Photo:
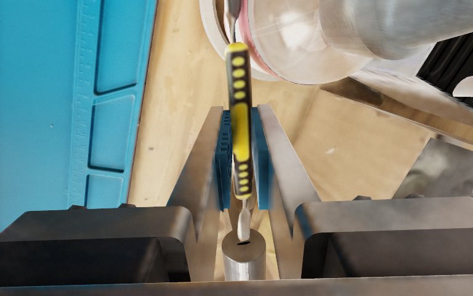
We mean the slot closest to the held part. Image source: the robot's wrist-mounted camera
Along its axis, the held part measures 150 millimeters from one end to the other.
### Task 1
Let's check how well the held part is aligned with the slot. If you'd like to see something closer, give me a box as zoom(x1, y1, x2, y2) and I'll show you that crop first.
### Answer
zoom(190, 180, 290, 280)
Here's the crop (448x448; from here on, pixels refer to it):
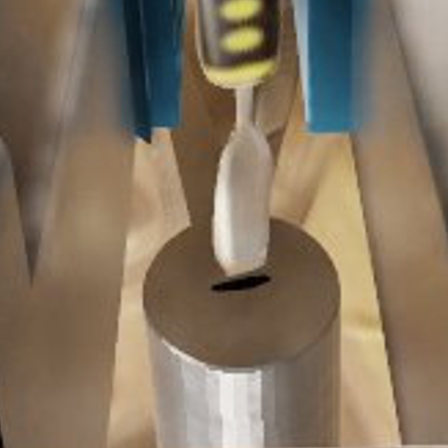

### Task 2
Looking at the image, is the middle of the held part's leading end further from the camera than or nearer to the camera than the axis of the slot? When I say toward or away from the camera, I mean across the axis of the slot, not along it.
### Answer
Nearer

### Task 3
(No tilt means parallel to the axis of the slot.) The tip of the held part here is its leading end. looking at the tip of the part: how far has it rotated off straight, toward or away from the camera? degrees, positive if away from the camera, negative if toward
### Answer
+3°

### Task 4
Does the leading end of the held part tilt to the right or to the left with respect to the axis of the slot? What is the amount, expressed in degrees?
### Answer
0°

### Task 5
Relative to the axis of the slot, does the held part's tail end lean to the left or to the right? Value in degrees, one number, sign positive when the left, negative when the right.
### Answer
0
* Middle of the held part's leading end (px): (244, 271)
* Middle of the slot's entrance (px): (241, 284)
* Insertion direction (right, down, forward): [0.05, 0.90, 0.43]
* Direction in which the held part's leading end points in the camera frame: [0.04, 0.88, 0.47]

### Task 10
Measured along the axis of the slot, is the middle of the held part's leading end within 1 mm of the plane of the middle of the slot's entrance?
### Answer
No
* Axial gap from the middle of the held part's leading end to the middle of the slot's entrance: 8.0 mm
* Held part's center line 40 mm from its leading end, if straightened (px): (232, 35)
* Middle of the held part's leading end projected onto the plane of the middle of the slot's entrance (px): (246, 312)
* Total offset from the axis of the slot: 5.1 mm
